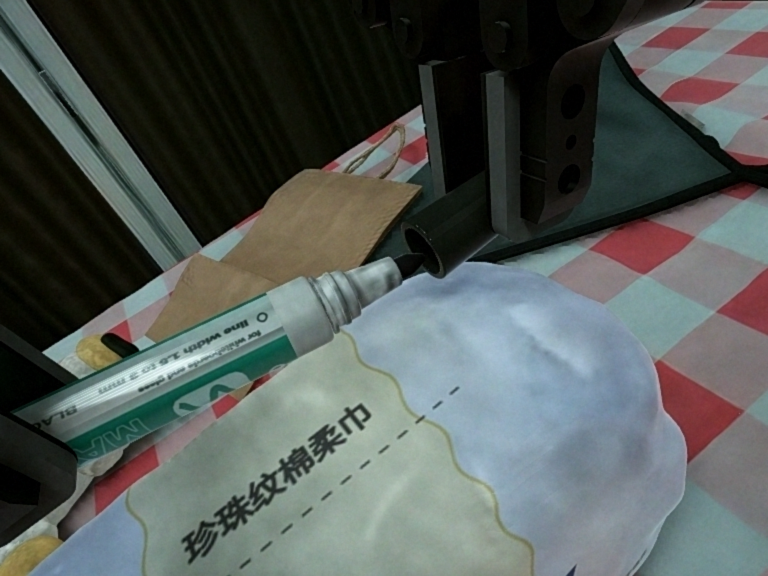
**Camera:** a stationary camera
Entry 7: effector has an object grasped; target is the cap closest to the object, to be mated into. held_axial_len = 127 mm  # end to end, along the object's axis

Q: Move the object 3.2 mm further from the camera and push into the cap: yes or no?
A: No. Swing the object's tail end 9.7° toward the bottom of the picture, pivoting on its leading end. Then make that move, and push it straight in.
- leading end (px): (424, 256)
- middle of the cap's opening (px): (422, 251)
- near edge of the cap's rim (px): (429, 245)
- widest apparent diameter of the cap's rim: 54 px
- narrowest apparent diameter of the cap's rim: 18 px
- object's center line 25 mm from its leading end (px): (325, 304)
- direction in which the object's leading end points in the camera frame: [0.88, -0.43, 0.20]
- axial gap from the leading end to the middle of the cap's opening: 1.5 mm
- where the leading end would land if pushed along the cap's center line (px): (429, 253)
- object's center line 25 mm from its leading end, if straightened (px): (336, 320)
